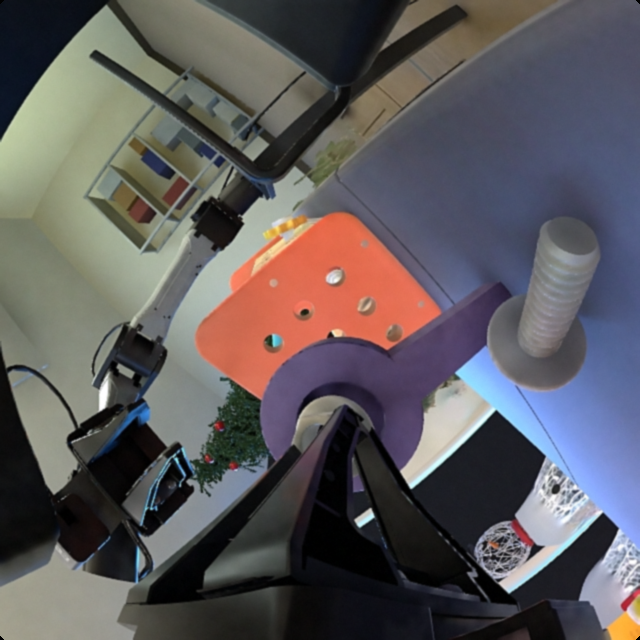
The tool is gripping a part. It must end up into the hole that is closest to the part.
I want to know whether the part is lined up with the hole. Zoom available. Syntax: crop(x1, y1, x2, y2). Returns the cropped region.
crop(260, 340, 440, 520)
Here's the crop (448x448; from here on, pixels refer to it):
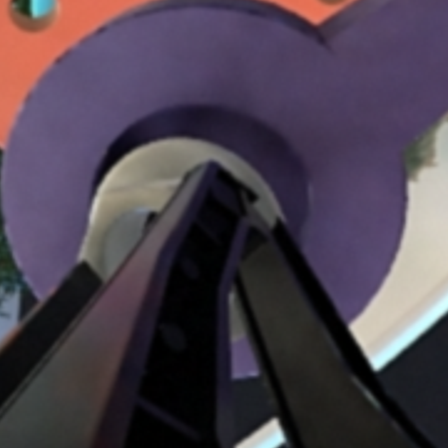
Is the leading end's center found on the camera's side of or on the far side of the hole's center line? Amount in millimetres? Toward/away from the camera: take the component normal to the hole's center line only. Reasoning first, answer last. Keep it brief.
Leading end at (188, 244), hole at (200, 210)
Gap along the axis ≈ 9.2 mm
Pushed straight in, it lands at (192, 221)
Its miss has a component of 11.9 px away from the camera
Scale that way ≈ 5.59 px/mm
Offset = 11.9 / 5.59 = 2.1 mm
Final answer: Far side, 2.1 mm
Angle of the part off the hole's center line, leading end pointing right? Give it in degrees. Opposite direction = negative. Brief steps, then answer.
Leading end at (188, 244)
10 mm back along its center line: (155, 258)
If it were straight, that would be at (181, 272)
The difference has a component of 28.6 px left
At about 7.12 px/mm, that's 28.6 / 7.12 = 4.0 mm
Its tail end leans asin(4.0 / 10) = 24° that way, so its leading end points right
Final answer: 24
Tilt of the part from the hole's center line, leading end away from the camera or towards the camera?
Away
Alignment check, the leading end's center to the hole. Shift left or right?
Right
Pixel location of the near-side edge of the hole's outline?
(221, 105)
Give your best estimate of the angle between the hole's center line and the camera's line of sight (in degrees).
22°
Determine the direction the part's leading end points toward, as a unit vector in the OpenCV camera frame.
[0.50, 0.12, 0.86]
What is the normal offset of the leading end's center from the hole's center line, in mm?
2.3 mm
